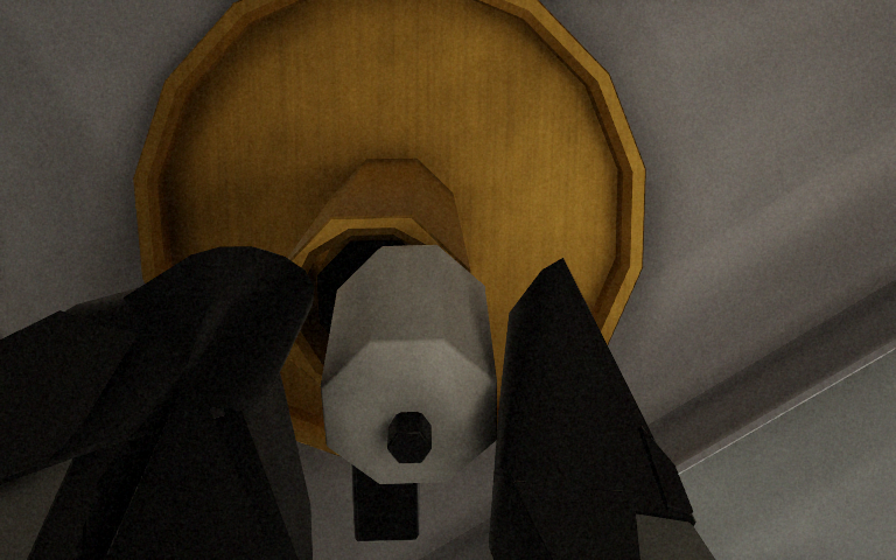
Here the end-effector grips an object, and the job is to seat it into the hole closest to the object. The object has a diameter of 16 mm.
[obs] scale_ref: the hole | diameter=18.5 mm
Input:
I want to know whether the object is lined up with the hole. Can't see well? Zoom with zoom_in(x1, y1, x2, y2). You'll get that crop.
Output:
zoom_in(190, 120, 630, 560)
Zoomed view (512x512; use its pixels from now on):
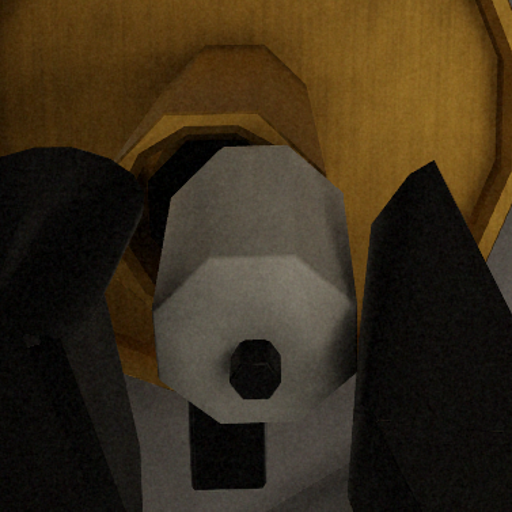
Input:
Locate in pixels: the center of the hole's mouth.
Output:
(214, 222)
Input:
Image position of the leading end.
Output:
(258, 210)
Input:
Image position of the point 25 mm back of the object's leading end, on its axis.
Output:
(255, 366)
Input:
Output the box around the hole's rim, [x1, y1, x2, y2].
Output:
[120, 131, 308, 311]
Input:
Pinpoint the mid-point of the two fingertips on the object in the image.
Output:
(259, 226)
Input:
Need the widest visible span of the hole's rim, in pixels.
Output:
189 px
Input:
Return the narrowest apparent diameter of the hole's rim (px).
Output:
180 px
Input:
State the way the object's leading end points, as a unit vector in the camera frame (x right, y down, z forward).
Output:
[-0.02, -0.46, 0.89]
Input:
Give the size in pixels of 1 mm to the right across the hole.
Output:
9.8
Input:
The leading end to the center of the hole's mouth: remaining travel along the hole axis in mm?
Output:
5.3 mm
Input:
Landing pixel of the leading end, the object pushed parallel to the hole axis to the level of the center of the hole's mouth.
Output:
(259, 198)
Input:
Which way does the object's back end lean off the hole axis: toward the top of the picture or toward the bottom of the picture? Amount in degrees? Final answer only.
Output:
down, 14.2°
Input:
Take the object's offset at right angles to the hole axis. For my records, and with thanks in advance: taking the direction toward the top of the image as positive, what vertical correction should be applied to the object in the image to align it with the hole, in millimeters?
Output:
-2.6 mm
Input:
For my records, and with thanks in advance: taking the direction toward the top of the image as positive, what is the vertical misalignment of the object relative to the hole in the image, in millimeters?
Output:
+2.6 mm
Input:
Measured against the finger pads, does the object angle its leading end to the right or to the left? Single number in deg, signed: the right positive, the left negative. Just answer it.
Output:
-0.7
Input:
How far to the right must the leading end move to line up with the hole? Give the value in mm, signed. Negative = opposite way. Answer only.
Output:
-4.6
